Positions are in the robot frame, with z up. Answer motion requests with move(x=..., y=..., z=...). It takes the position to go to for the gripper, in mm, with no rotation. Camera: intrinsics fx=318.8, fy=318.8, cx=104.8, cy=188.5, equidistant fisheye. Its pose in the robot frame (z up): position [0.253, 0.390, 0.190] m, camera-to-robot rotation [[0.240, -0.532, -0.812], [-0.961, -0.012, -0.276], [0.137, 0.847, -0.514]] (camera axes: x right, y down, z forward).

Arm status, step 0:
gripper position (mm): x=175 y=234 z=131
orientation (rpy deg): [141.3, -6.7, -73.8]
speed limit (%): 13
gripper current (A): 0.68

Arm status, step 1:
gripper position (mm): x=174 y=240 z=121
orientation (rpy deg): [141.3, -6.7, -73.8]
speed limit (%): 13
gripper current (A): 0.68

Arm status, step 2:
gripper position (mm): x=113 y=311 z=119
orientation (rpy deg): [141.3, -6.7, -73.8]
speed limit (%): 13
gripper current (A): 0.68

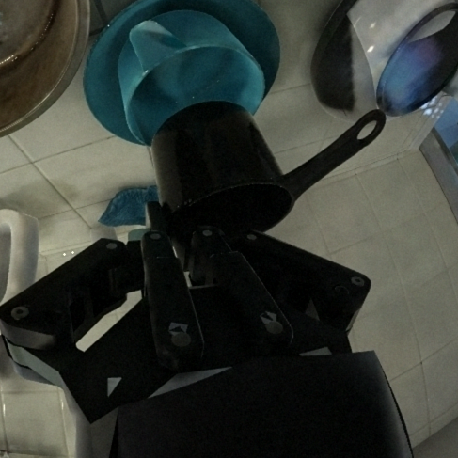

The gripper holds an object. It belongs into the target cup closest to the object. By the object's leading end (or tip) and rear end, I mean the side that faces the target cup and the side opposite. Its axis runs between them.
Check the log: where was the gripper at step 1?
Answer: x=174 y=240 z=121
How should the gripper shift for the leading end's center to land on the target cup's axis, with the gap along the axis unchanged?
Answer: move(x=128, y=317, z=119)
